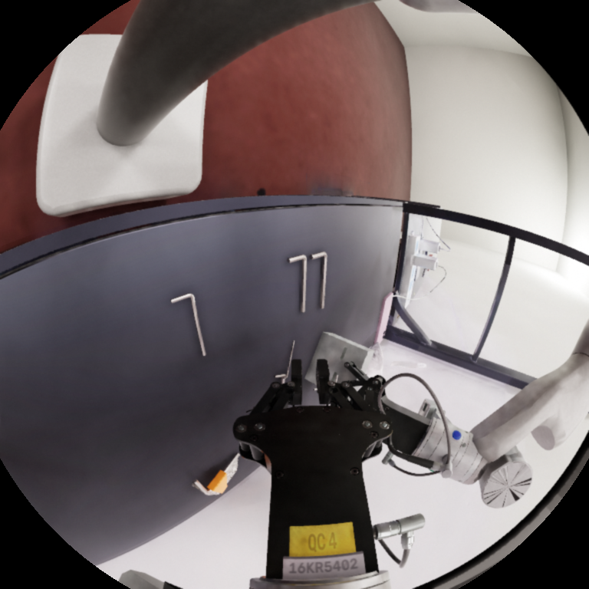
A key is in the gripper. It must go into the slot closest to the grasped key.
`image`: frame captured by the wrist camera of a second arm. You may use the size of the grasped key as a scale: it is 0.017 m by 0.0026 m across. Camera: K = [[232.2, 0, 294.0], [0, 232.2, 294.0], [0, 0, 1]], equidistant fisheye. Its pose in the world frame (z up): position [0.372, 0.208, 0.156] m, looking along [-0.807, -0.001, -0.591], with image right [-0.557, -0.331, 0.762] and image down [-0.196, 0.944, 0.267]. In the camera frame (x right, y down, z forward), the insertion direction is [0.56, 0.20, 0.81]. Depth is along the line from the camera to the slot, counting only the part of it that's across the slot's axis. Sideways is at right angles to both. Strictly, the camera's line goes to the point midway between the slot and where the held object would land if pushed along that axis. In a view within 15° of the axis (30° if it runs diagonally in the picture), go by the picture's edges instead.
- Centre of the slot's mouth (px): x=333, y=378
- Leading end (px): x=336, y=380
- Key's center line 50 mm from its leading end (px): x=317, y=383
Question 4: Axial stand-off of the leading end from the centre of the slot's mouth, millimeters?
Can't tell exactly from this far: probably 0 to 21 mm. A closer look would settle it.
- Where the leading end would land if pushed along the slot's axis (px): x=337, y=380
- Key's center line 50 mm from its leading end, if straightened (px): x=320, y=385
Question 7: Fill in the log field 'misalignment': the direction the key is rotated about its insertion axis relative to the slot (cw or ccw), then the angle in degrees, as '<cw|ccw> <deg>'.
ccw 13
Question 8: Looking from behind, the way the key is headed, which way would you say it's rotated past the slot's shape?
Counterclockwise.
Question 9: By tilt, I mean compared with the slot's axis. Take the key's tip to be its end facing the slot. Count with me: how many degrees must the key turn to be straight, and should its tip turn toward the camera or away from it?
3 degrees, away from the camera.
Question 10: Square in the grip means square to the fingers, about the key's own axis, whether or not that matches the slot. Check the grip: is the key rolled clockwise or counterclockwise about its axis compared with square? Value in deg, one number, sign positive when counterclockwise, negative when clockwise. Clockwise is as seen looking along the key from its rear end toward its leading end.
14
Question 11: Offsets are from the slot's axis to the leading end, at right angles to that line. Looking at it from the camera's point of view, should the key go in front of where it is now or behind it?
behind
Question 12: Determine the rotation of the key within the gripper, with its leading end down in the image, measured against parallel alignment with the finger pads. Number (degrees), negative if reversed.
0
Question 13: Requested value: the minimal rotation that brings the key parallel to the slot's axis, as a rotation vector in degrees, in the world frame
[0, -5, 1]
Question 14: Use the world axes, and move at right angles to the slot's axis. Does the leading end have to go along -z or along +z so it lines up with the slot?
-z
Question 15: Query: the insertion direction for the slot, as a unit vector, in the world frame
[-1.00, 0.00, 0.00]
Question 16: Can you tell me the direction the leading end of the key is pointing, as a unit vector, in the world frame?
[-1.00, 0.01, 0.09]
